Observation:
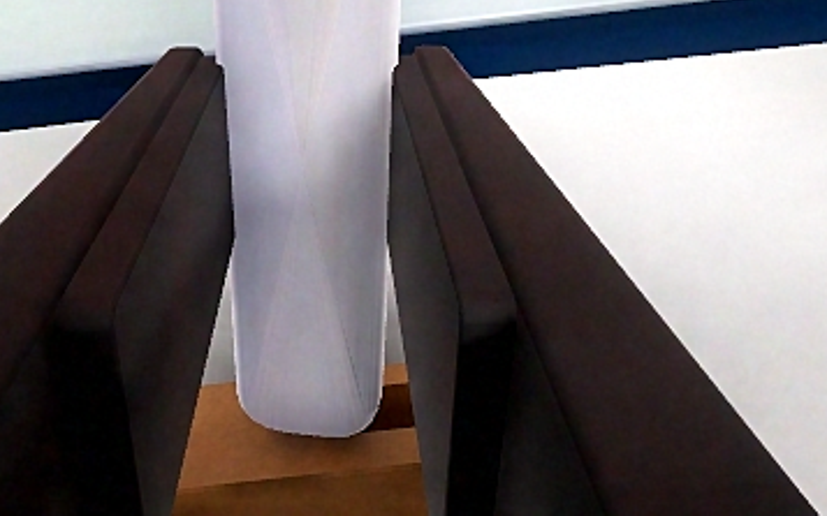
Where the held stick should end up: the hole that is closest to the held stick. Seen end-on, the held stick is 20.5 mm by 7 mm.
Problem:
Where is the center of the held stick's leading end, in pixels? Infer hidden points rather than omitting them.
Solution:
(309, 420)
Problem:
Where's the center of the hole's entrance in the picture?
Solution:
(411, 403)
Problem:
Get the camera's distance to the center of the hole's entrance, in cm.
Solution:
10.4 cm
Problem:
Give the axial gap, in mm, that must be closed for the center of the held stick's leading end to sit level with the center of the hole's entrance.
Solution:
1.1 mm
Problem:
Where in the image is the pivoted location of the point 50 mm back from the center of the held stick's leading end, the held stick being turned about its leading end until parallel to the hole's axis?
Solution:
(262, 83)
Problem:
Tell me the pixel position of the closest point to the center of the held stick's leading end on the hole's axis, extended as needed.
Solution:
(410, 396)
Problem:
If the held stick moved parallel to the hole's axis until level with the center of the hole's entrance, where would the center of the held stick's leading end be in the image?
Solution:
(310, 427)
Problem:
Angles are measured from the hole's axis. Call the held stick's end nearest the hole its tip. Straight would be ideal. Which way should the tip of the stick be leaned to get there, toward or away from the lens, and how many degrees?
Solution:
Toward the lens, 12°
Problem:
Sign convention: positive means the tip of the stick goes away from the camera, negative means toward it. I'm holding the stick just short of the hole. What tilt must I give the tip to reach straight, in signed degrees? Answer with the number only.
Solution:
-12
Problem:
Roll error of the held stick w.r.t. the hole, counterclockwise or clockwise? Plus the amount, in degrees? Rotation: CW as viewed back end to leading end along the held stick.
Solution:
Clockwise, 7°
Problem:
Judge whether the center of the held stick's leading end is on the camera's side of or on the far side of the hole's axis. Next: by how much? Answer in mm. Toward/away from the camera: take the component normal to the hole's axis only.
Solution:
Camera's side, 1.5 mm
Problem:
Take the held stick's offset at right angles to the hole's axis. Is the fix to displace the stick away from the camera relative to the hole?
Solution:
Yes
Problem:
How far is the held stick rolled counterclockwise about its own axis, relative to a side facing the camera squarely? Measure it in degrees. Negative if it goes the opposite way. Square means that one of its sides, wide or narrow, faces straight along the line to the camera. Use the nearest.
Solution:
-10
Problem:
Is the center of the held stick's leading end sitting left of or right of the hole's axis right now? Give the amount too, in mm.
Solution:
Left, 15.0 mm
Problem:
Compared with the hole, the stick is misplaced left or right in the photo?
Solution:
Left
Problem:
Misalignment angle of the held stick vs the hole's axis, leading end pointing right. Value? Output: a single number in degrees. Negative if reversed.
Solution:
-7
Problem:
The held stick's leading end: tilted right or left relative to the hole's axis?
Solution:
Left
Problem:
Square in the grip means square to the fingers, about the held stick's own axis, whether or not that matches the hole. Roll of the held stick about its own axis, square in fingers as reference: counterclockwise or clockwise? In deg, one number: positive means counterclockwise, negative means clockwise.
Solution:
-8
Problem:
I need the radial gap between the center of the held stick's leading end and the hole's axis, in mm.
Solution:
15.1 mm
